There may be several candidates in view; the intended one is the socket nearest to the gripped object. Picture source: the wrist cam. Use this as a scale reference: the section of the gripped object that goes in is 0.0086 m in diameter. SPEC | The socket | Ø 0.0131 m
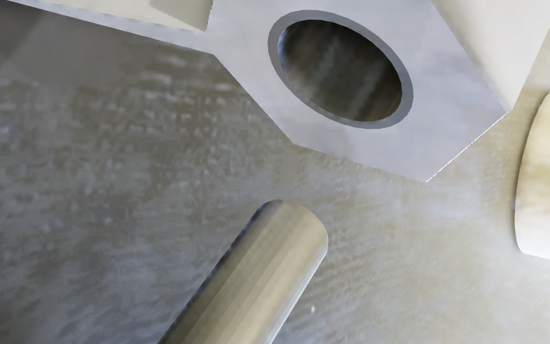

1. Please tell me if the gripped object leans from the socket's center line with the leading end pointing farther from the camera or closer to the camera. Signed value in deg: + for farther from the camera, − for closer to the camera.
13
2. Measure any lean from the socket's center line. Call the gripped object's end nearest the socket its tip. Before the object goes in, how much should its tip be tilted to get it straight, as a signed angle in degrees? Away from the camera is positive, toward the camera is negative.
-13°
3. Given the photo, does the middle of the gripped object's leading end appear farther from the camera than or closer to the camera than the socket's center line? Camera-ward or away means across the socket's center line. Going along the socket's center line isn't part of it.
Farther
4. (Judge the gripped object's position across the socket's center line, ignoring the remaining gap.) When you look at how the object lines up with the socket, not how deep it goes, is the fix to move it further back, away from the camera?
No
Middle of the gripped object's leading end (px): [295, 226]
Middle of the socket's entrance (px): [337, 73]
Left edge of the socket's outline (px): [278, 38]
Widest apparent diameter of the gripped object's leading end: 81 px
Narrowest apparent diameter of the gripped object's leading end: 49 px
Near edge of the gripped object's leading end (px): [309, 205]
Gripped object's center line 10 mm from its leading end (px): [249, 294]
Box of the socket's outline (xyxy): [277, 19, 402, 121]
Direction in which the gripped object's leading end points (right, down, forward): [0.47, -0.61, 0.64]
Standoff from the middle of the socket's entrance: 9.8 mm
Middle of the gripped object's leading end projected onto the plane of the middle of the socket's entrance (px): [335, 158]
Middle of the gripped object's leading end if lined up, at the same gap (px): [289, 149]
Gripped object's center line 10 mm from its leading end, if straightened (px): [248, 305]
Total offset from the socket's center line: 14.5 mm
